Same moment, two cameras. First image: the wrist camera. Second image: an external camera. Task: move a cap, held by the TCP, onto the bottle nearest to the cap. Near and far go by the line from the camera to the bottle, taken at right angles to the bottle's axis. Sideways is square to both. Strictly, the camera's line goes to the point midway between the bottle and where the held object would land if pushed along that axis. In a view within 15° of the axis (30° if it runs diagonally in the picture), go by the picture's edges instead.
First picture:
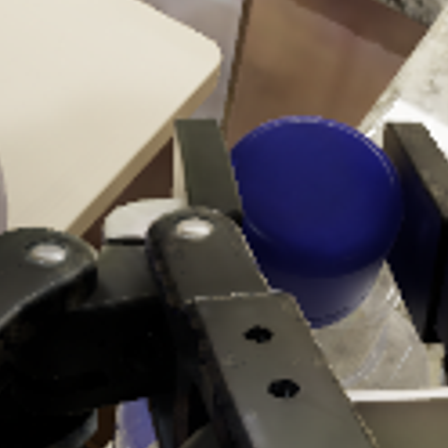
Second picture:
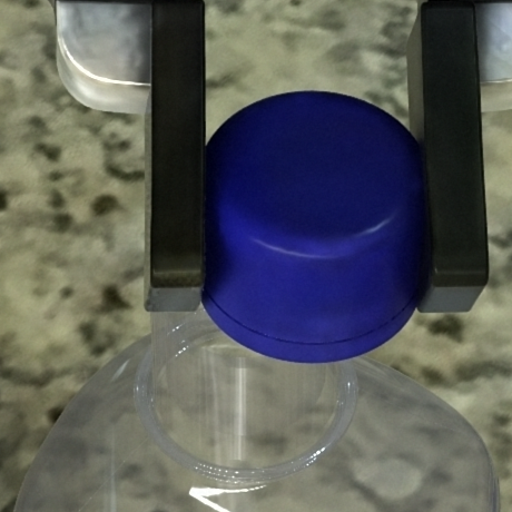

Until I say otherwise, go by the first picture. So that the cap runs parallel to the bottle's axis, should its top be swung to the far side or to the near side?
Far side

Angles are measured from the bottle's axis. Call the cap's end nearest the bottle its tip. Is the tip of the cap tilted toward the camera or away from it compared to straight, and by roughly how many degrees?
Away from the camera, 2°

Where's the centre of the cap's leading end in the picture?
[293, 254]

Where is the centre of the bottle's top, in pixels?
[336, 267]

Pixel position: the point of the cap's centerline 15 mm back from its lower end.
[307, 207]

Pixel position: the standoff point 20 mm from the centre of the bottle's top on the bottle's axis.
[362, 202]

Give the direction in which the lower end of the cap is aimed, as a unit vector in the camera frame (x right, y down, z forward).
[-0.03, 0.64, 0.77]

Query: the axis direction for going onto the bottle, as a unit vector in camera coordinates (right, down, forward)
[-0.06, 0.67, 0.74]

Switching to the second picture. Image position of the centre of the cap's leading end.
[308, 278]

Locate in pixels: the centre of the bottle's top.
[244, 293]

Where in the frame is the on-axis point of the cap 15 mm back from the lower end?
[313, 201]

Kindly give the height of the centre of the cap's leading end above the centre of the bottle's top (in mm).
3.4 mm

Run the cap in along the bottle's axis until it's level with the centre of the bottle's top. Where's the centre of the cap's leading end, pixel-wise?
[308, 294]

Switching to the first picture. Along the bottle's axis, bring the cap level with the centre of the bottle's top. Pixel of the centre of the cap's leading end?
[290, 264]

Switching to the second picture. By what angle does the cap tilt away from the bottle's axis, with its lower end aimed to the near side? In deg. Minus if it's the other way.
2
